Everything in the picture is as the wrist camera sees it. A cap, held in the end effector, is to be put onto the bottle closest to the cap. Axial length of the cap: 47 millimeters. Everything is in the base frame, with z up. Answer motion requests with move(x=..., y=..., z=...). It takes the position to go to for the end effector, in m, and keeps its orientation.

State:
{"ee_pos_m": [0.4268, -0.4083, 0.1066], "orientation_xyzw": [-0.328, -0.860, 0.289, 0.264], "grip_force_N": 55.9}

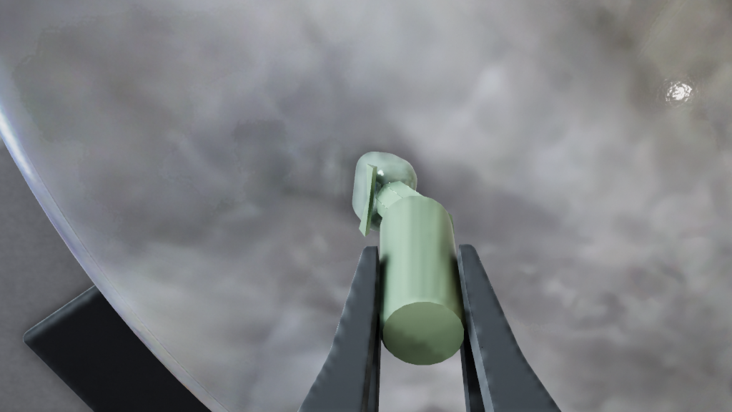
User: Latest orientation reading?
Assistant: [-0.328, -0.860, 0.289, 0.264]

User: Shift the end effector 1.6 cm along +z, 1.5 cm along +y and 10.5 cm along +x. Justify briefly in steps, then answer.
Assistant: Now at [0.4268, -0.4083, 0.1066]
Move by [0.1050, 0.0150, 0.0160]
x: 0.4268 + 0.1050 = 0.5318
y: -0.4083 + 0.0150 = -0.3933
z: 0.1066 + 0.0160 = 0.1226
Final answer: move(x=0.5318, y=-0.3933, z=0.1226)
